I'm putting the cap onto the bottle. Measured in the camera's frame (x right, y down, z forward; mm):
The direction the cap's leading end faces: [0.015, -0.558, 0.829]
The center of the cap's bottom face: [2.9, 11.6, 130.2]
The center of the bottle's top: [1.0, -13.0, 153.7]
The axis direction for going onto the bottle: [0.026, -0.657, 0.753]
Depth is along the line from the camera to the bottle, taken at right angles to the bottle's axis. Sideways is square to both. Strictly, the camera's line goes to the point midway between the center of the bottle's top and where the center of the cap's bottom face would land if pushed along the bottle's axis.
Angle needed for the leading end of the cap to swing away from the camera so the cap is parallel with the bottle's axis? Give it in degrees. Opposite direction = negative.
-7
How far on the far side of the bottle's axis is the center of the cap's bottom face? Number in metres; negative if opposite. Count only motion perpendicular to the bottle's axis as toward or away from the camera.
0.0030
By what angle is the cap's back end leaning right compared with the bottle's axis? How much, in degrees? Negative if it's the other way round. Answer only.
1
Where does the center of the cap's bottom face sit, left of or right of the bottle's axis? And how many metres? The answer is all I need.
Right, 0.0028 m
